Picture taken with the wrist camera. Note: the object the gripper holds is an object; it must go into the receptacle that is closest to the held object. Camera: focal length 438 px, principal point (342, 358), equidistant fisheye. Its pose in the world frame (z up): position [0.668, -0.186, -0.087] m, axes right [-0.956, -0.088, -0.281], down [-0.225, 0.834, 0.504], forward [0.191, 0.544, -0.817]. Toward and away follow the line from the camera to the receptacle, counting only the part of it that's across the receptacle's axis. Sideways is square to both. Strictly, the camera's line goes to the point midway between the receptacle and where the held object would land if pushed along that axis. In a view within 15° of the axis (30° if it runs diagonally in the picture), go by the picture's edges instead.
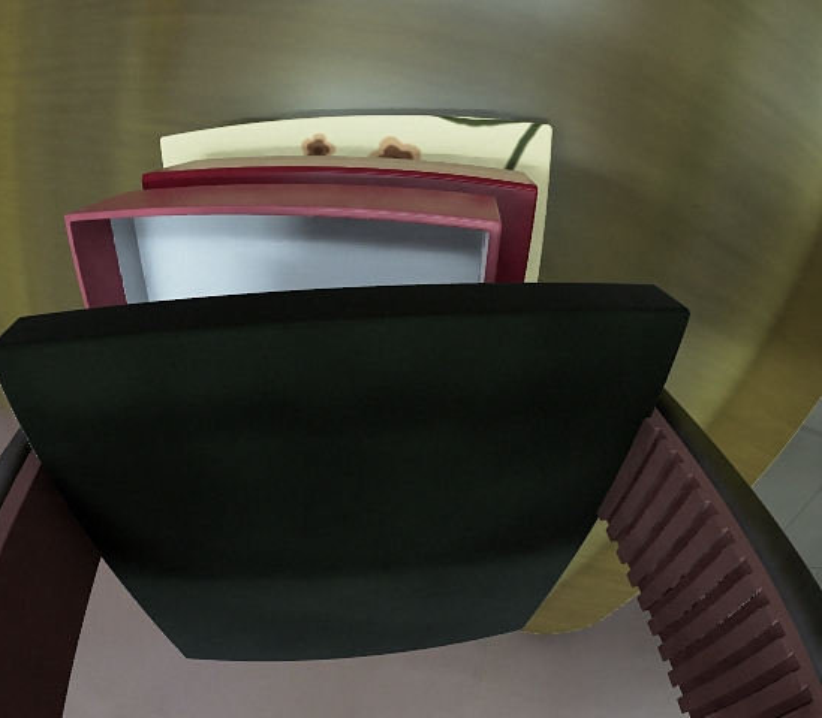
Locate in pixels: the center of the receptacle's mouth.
(255, 420)
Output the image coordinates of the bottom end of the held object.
(354, 529)
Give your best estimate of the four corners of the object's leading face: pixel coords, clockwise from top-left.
(18, 314), (654, 281), (514, 601), (188, 629)
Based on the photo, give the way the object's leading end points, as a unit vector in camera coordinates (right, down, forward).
[-0.08, -0.53, 0.84]
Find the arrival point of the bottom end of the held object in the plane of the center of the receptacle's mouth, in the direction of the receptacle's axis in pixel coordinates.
(381, 449)
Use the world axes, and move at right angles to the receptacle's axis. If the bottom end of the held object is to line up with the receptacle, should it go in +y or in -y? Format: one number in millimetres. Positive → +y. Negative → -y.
+1.4
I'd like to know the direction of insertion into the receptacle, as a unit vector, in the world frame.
[0.00, 0.00, -1.00]
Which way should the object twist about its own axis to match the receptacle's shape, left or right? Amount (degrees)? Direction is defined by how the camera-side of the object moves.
right, 1°
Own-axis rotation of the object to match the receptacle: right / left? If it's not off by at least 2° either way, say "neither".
neither
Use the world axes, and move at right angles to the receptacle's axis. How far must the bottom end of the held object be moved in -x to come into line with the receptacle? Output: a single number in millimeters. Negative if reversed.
-25.6
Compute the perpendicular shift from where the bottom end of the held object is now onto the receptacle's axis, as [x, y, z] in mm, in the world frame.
[25.6, 1.4, 0.0]
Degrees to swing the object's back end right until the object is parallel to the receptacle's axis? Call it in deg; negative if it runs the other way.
-20
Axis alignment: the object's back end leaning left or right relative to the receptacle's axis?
right
